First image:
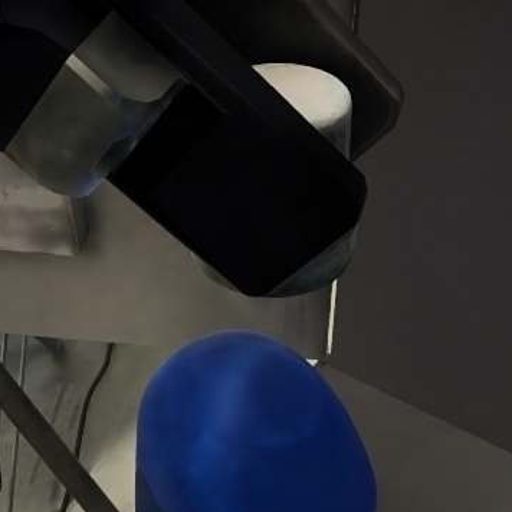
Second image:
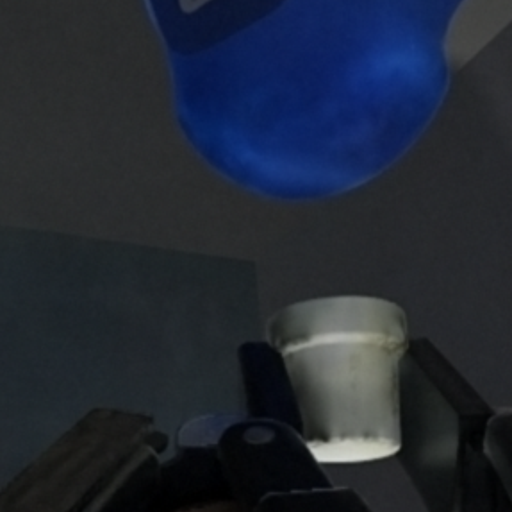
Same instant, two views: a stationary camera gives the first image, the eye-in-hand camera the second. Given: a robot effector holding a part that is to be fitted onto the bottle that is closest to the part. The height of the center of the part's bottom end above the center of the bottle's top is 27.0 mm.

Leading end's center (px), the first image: (272, 246)
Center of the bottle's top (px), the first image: (243, 364)
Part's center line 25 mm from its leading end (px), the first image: (279, 92)
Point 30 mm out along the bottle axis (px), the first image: (241, 222)
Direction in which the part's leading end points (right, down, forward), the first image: [0.02, 0.67, 0.74]
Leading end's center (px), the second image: (334, 320)
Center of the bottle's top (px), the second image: (329, 179)
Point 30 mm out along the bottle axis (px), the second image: (347, 324)
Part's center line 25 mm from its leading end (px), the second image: (344, 452)
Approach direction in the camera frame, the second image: [-0.04, -0.93, 0.36]
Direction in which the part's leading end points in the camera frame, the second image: [0.00, -0.94, 0.33]
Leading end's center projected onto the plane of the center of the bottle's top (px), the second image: (318, 194)
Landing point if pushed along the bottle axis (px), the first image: (269, 373)
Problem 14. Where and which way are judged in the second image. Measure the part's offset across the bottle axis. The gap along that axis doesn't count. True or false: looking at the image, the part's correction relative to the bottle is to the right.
True
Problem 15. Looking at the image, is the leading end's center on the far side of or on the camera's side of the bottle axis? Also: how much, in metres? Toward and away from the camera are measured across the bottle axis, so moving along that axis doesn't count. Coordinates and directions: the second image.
Far side, 0.0048 m
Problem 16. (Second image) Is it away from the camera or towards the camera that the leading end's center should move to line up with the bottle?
Towards
